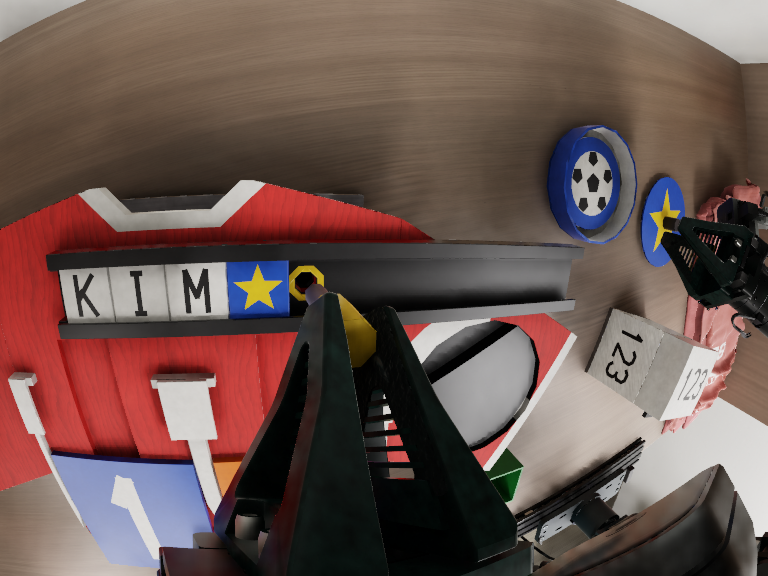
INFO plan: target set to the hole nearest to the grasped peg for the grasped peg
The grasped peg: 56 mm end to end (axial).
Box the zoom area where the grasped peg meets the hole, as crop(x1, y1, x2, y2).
crop(260, 240, 360, 340)
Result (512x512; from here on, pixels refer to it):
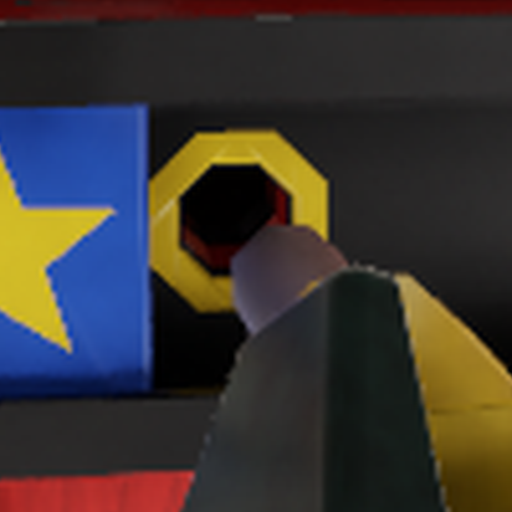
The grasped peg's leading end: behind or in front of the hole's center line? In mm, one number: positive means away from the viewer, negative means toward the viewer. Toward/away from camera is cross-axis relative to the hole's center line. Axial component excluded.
-3.3
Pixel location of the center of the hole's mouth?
(236, 221)
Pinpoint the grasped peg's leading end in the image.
(279, 267)
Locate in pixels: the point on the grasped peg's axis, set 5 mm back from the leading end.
(290, 284)
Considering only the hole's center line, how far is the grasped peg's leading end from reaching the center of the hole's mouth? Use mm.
27.6 mm
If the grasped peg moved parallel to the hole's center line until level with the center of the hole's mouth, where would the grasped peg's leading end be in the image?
(242, 184)
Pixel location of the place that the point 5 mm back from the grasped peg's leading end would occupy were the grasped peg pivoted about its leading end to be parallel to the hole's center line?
(287, 285)
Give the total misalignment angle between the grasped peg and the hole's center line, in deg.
3 deg
